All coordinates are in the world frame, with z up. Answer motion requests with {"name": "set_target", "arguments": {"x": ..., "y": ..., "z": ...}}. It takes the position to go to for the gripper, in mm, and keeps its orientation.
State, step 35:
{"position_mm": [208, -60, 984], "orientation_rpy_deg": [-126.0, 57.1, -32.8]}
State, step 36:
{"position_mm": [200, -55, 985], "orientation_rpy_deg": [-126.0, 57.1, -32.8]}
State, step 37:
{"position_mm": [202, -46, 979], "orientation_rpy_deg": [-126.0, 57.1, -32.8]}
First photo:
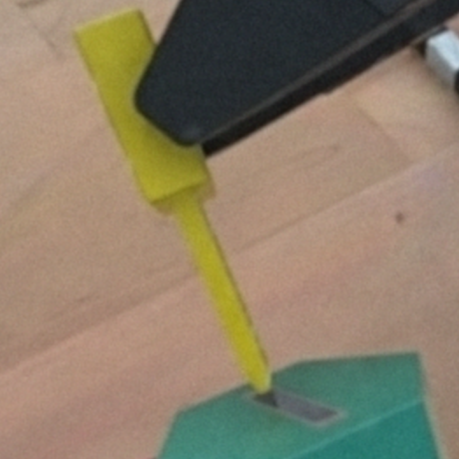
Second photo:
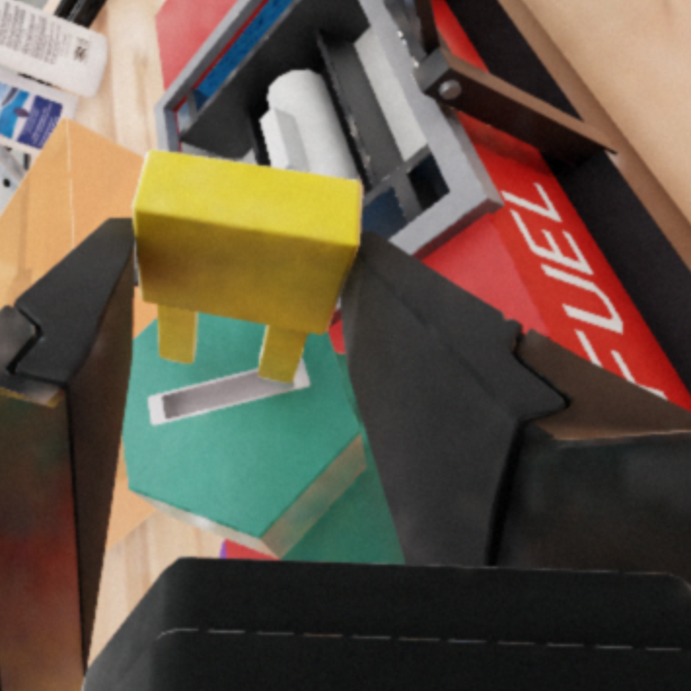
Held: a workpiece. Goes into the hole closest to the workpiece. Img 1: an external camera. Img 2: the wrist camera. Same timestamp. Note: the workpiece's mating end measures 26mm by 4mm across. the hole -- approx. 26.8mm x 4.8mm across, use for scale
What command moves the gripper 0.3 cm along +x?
{"name": "set_target", "arguments": {"x": 205, "y": -46, "z": 979}}
